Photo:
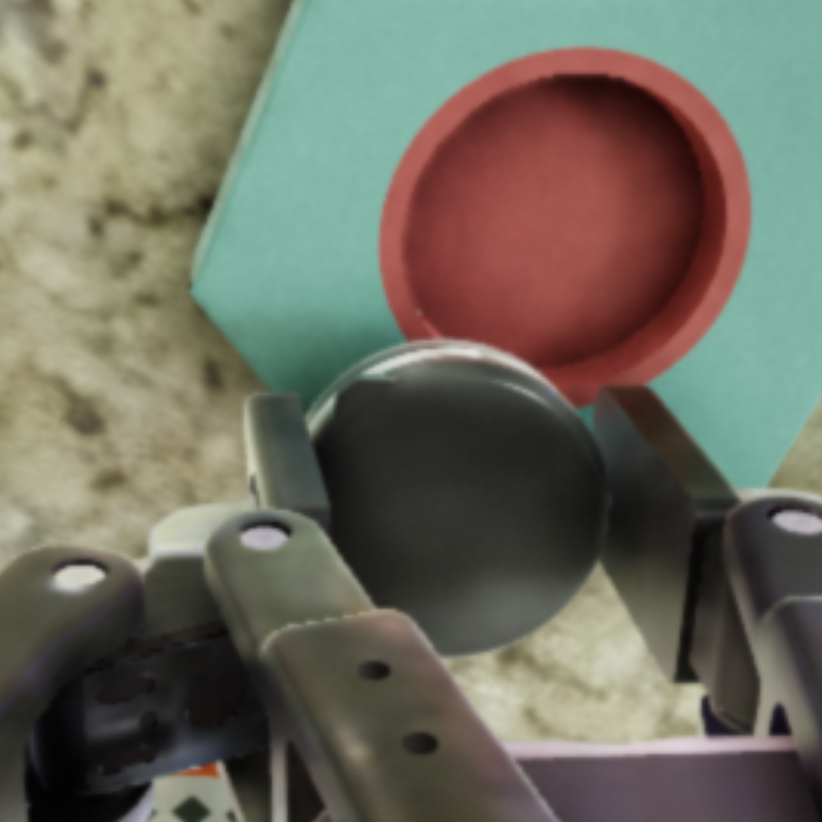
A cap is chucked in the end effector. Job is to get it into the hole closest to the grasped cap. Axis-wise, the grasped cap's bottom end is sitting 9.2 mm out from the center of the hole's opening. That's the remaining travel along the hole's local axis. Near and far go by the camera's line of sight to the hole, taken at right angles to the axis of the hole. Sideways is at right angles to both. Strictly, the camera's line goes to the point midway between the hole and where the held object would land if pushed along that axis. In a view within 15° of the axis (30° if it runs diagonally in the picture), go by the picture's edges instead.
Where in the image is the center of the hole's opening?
(563, 238)
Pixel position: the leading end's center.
(434, 482)
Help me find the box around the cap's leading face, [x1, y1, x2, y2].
[287, 339, 583, 616]
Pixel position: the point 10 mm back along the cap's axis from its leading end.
(447, 507)
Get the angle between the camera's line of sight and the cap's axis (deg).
21
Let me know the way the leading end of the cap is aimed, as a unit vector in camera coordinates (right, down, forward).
[0.02, -0.29, 0.96]
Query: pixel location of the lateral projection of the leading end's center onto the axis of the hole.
(580, 255)
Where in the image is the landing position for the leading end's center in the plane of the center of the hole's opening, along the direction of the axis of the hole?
(425, 455)
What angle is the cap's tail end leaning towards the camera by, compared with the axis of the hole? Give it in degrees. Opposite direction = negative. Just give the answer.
4
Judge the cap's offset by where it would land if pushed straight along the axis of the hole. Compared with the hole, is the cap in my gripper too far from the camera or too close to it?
It's too far from the camera.
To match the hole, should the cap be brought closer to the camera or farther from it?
Closer
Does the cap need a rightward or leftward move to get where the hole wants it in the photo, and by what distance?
Rightward, 31 mm
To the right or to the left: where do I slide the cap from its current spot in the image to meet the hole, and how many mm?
To the right, 31 mm
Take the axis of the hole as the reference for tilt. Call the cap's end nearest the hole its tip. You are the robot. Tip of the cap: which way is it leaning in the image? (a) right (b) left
b
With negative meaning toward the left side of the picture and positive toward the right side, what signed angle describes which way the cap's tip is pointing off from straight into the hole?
-3°
